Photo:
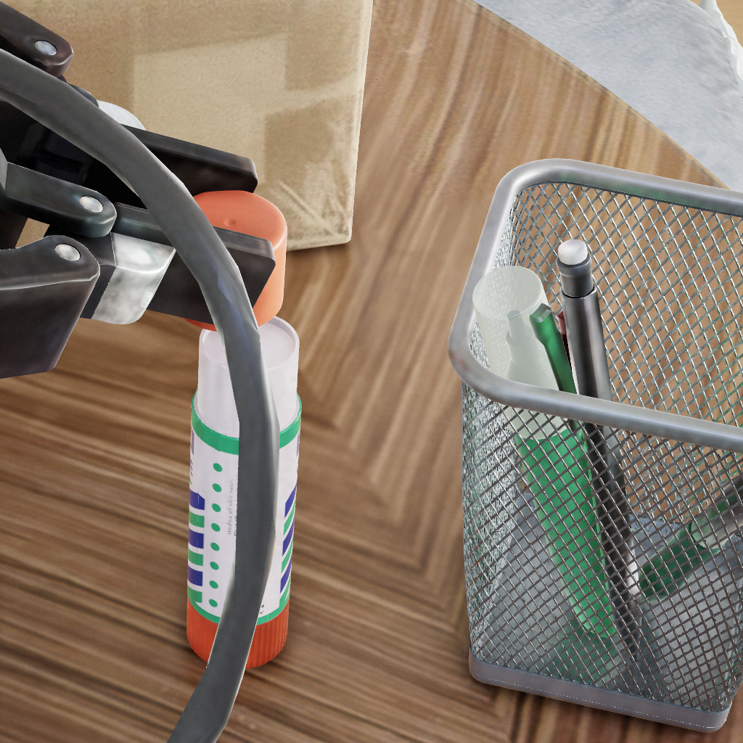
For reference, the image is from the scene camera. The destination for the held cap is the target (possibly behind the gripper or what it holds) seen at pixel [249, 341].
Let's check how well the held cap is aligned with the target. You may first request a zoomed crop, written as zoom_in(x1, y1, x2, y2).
zoom_in(100, 160, 340, 400)
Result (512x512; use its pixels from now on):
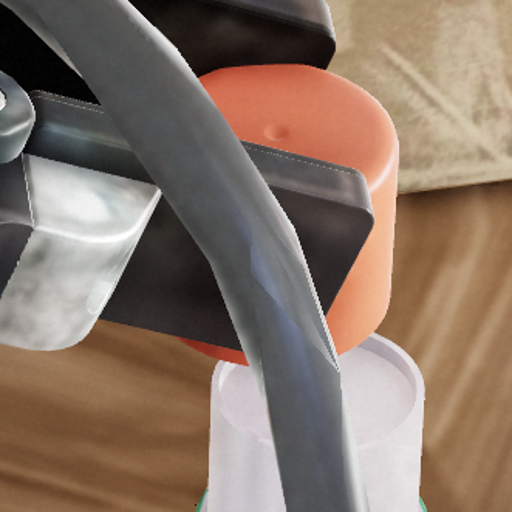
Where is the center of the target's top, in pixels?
[318, 386]
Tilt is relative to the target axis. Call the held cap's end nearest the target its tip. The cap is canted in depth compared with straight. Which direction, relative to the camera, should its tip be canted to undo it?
Toward the camera
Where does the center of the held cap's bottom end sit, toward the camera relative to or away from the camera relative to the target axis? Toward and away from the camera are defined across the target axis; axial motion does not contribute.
Away
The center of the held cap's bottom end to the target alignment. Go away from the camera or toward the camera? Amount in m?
Toward, 0.0013 m
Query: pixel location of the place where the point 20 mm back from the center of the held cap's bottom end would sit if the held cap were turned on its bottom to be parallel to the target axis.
[273, 136]
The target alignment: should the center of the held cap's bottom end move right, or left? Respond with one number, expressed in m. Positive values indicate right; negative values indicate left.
+0.0058
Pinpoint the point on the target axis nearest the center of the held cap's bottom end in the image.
[322, 298]
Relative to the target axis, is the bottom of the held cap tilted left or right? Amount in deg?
Left, 0.8°
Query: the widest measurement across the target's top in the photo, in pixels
214 px
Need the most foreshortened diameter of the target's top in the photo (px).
133 px
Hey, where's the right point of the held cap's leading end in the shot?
[390, 294]
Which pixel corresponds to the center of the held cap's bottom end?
[268, 288]
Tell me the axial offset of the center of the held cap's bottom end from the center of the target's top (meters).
0.0122 m
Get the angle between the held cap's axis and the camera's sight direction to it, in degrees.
49.2°
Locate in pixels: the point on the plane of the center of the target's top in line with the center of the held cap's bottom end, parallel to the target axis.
[265, 377]
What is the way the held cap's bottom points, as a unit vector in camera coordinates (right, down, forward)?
[-0.08, 0.73, 0.67]
